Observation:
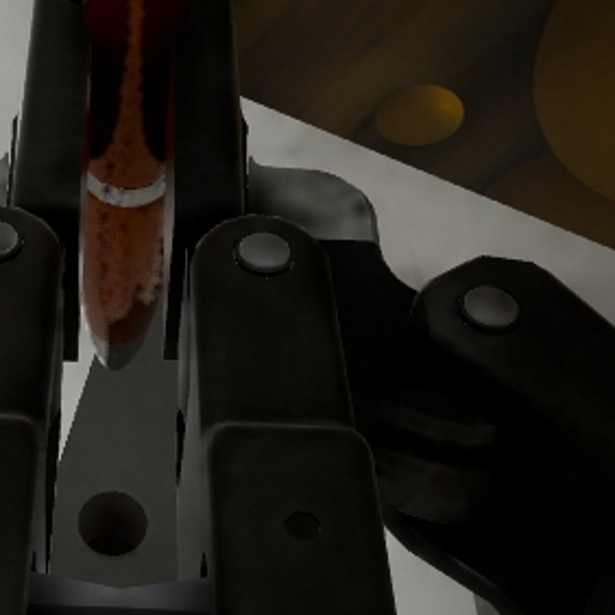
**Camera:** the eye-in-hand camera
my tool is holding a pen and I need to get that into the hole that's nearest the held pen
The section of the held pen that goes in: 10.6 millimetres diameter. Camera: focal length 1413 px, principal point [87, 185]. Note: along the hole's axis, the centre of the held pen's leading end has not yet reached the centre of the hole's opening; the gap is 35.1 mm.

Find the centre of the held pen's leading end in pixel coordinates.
[114, 360]
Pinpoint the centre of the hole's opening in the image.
[112, 523]
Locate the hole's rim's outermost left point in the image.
[77, 519]
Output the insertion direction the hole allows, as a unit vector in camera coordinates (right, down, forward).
[-0.03, 0.64, 0.77]
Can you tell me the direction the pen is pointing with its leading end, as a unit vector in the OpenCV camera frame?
[-0.02, 0.55, 0.83]
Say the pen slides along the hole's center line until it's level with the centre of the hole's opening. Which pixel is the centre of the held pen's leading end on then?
[106, 471]
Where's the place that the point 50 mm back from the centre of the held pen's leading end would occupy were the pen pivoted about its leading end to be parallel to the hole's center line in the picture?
[131, 145]
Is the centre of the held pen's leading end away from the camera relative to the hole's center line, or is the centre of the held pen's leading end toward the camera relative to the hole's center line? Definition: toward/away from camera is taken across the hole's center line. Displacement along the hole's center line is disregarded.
away
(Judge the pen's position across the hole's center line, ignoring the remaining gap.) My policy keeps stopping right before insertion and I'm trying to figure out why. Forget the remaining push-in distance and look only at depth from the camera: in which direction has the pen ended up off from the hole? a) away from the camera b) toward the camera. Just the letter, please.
a
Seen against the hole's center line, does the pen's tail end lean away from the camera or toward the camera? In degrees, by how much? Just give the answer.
toward, 6 degrees
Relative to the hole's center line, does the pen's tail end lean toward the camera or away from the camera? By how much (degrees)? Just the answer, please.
toward, 6 degrees
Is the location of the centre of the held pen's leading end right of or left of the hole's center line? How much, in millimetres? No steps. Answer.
left, 2 mm
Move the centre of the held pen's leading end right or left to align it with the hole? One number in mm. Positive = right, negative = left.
2
